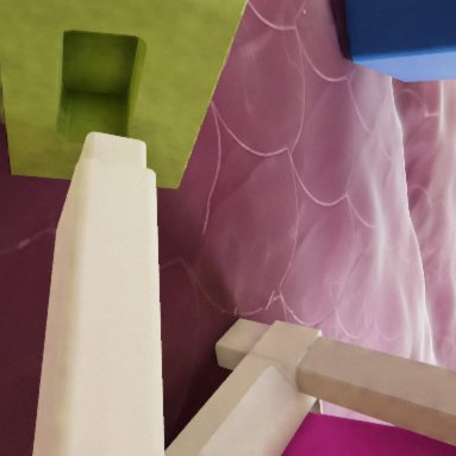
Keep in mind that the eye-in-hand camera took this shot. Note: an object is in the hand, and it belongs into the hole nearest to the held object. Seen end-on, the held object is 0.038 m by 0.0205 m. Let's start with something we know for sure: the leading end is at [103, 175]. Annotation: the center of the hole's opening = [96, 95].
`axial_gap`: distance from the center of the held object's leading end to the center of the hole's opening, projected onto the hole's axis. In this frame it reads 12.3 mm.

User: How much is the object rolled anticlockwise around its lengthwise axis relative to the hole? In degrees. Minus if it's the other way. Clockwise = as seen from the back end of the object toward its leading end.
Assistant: -8.3
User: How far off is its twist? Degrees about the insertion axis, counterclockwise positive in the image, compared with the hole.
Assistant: -8.3
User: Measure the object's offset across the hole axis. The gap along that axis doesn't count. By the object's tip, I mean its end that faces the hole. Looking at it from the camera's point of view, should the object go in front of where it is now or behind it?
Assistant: front
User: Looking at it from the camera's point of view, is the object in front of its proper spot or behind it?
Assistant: behind
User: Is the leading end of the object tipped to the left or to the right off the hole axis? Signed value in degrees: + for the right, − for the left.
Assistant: -0.3
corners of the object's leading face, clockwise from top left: [88, 130], [148, 141], [115, 211], [65, 203]
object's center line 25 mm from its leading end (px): [99, 249]
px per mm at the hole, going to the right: 3.7
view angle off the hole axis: 42.8 degrees
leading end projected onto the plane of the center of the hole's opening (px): [104, 143]
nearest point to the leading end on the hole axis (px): [94, 128]
